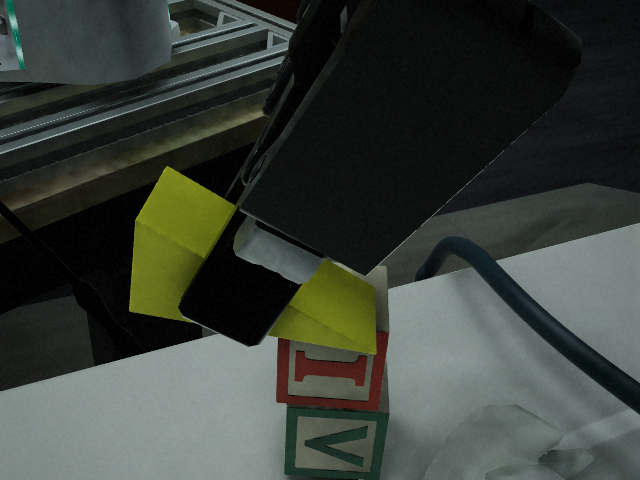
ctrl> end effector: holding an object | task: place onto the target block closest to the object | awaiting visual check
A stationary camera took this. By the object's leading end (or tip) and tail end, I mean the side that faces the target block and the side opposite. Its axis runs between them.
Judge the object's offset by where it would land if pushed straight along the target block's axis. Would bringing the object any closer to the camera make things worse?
Yes
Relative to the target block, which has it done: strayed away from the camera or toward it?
toward
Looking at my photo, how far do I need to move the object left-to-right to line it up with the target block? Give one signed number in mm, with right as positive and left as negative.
+20 mm
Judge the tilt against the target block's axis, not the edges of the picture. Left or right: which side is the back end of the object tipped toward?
Right
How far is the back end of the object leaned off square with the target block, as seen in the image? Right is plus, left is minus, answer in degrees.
6°
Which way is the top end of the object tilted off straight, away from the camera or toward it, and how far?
Away from the camera, 4 degrees
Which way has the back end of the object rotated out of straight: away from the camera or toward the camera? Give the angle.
Away from the camera, 4°
